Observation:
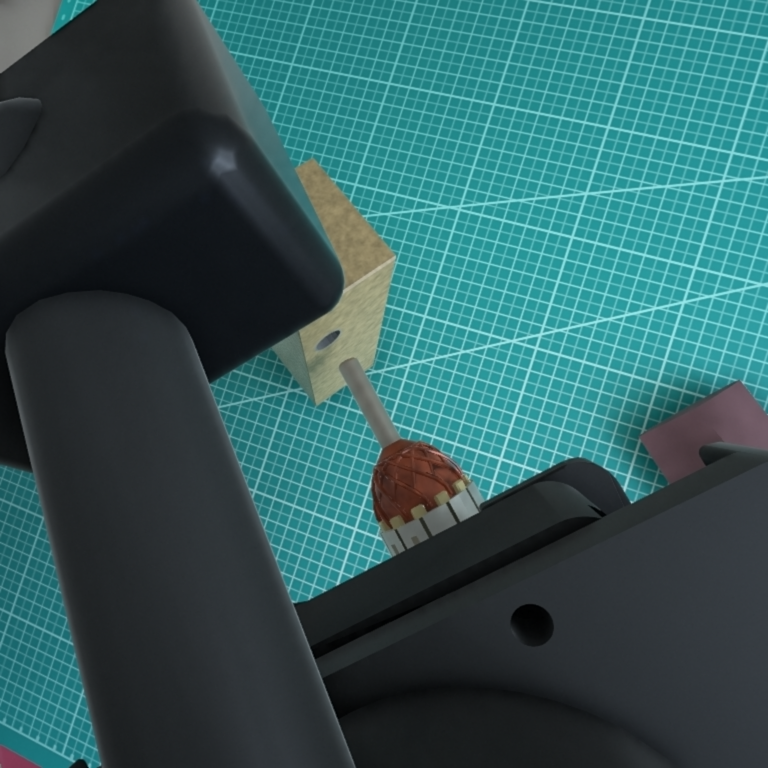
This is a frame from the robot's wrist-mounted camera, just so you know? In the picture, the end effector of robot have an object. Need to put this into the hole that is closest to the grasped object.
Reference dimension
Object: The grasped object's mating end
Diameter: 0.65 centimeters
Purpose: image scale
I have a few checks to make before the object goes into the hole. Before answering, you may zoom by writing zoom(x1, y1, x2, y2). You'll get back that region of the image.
zoom(270, 310, 440, 480)
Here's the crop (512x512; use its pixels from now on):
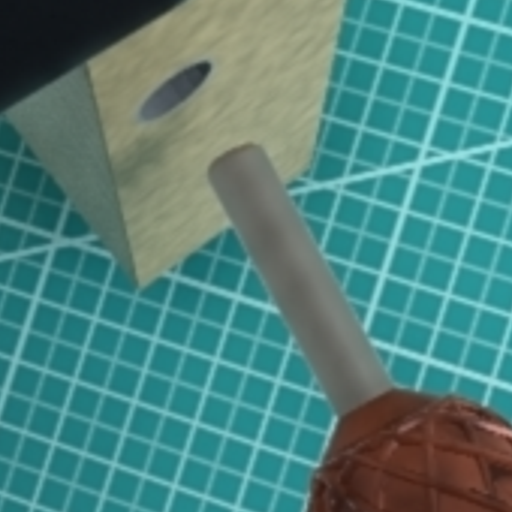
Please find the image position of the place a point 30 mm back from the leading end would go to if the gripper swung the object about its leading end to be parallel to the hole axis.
(414, 388)
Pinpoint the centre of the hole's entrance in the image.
(175, 91)
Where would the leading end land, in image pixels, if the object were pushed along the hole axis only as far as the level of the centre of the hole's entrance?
(185, 97)
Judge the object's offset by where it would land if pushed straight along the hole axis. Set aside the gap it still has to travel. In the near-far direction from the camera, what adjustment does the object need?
Move it nearer the camera.
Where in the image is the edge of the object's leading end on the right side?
(259, 139)
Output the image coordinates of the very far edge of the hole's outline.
(183, 101)
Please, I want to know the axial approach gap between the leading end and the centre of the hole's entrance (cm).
0.77 cm
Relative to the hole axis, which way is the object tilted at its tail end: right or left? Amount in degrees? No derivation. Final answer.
Left, 9°
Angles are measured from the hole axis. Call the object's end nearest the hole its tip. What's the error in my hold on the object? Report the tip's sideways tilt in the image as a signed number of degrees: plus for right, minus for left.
9°
